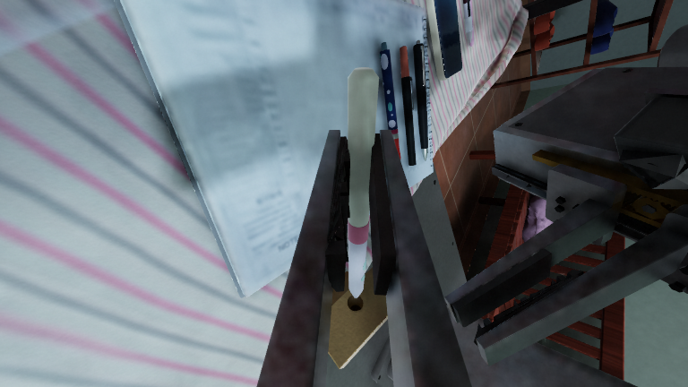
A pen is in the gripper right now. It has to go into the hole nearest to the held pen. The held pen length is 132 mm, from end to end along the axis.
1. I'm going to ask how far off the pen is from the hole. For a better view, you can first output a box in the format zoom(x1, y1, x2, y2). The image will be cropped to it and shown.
zoom(300, 240, 400, 340)
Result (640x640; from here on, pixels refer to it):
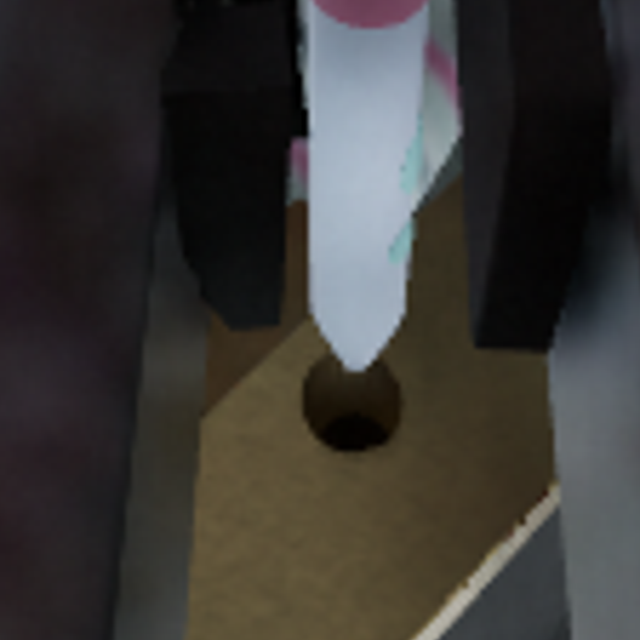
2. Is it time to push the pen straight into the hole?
Not yet. Swing the pen's tail end 11 deg toward the bottom of the picture, pivoting on its leading end. Then guide it straight in.
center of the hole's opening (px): [352, 400]
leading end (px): [355, 356]
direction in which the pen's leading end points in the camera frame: [0.02, 0.75, 0.66]
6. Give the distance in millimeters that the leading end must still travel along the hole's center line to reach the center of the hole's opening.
Unclear when looking along the axis: probably 9 to 28 mm. A look from the side would help.
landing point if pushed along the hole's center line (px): [358, 399]
